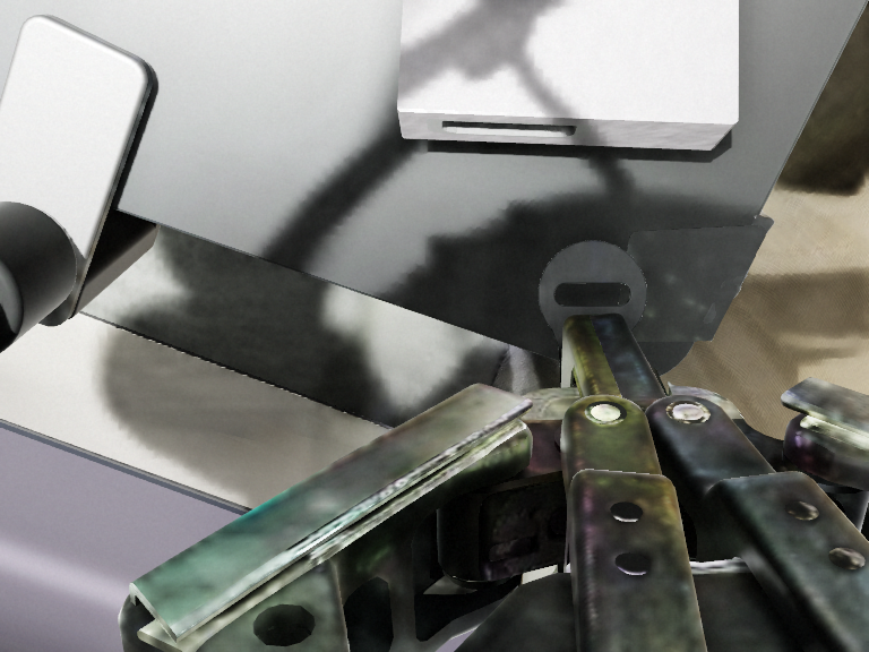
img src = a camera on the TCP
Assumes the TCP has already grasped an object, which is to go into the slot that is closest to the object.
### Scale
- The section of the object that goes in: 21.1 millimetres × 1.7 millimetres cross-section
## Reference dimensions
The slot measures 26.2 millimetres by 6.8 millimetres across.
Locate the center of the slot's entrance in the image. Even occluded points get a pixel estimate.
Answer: (508, 129)
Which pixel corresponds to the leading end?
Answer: (592, 240)
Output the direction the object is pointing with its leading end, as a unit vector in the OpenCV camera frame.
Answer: [0.00, -1.00, 0.00]
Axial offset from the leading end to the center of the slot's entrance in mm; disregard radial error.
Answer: 20.8 mm
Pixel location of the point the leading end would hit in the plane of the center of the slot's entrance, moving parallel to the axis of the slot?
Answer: (594, 138)
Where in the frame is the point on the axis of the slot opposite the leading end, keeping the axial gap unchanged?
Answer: (504, 232)
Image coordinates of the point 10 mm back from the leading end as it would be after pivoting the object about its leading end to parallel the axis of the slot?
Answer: (590, 290)
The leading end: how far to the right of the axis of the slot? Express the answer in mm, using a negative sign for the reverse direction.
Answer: 17.1
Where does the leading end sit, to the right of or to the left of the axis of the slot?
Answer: Right
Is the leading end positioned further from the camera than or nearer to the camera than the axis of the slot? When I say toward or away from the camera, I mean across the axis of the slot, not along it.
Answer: Further
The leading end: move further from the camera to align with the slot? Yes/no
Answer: No
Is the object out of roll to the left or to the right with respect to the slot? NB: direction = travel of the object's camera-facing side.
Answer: Left
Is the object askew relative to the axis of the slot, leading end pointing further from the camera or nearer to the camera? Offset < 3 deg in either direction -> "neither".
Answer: Nearer
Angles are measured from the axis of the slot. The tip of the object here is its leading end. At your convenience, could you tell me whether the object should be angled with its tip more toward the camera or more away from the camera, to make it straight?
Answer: Away
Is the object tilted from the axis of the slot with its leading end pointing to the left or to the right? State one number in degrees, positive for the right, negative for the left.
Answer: -2
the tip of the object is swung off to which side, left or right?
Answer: left
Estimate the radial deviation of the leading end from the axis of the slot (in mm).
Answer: 17.7 mm
